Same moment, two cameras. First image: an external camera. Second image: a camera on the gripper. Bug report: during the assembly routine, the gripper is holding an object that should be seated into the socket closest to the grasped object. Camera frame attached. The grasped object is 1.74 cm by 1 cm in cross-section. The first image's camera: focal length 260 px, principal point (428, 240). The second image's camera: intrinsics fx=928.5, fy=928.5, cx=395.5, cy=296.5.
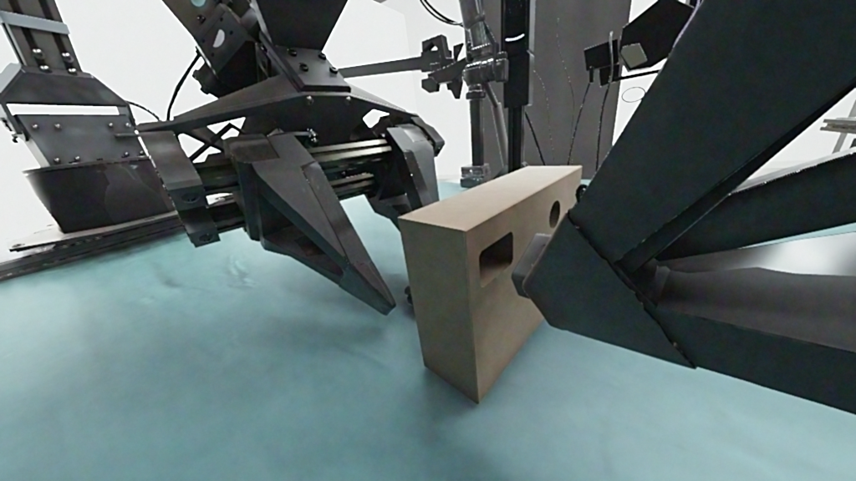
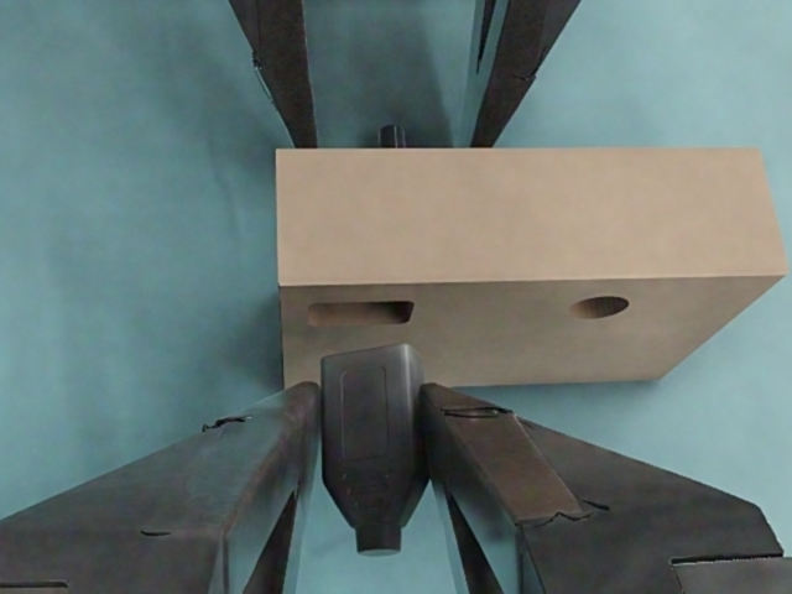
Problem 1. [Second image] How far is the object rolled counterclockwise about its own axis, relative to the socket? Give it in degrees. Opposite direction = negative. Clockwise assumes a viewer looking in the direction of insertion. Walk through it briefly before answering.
Across its leading end, its midline runs from (327, 363) to (417, 348)
Matched to the socket, that would run from (324, 356) to (419, 355)
So it's rolled about 25° counterclockwise
Answer: 25

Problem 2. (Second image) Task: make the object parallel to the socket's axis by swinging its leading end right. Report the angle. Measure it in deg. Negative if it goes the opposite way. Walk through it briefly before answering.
Leading end at (371, 356)
30 mm back along its center line: (378, 522)
If it were straight, that would be at (381, 523)
The difference has a component of 3.5 px left
At about 5.91 px/mm, that's 3.5 / 5.91 = 0.6 mm
Its tail end leans asin(0.6 / 30) = 1° that way, so its leading end points right
Answer: -1

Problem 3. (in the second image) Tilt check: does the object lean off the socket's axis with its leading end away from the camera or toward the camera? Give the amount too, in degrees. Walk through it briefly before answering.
Leading end at (371, 356)
30 mm back along its center line: (378, 522)
If it were straight, that would be at (381, 523)
The difference has a component of 1.2 px toward the camera
At about 0.89 px/mm, that's 1.2 / 0.89 = 1.3 mm
Its tail end leans asin(1.3 / 30) = 2° that way, so its leading end points away from the camera
Answer: Away, 2 deg

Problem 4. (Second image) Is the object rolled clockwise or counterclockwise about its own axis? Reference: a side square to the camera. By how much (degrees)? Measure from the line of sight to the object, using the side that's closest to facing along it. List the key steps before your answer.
Across its leading end, its midline runs from (327, 363) to (417, 348)
Square to the camera, that would run from (324, 357) to (419, 354)
So it's rolled about 20° counterclockwise
Answer: Counterclockwise, 20 deg

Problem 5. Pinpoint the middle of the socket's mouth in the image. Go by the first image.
(497, 258)

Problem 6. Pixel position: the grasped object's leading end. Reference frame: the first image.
(526, 263)

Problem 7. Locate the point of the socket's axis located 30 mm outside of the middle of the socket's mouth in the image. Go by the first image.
(615, 288)

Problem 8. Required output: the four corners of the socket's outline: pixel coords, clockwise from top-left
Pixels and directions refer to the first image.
(478, 253), (512, 229), (513, 262), (480, 289)

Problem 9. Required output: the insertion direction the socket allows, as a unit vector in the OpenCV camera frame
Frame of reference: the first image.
[-0.71, -0.18, 0.68]

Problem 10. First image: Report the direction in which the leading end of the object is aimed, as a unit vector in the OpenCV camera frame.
[-0.69, -0.15, 0.71]

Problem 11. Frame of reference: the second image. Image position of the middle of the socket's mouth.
(360, 313)

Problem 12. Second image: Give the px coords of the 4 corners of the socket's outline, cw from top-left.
(308, 303), (415, 300), (408, 323), (307, 326)

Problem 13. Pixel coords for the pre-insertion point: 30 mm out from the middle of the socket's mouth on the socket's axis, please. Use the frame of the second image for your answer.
(369, 475)

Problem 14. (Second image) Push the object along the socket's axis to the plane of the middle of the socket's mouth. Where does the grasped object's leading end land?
(369, 314)

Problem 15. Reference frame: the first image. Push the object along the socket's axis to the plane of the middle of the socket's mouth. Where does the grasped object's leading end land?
(500, 257)

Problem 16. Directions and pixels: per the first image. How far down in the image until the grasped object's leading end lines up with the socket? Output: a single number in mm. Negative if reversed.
0.6

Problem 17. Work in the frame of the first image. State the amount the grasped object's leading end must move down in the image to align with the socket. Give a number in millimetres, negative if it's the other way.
0.6
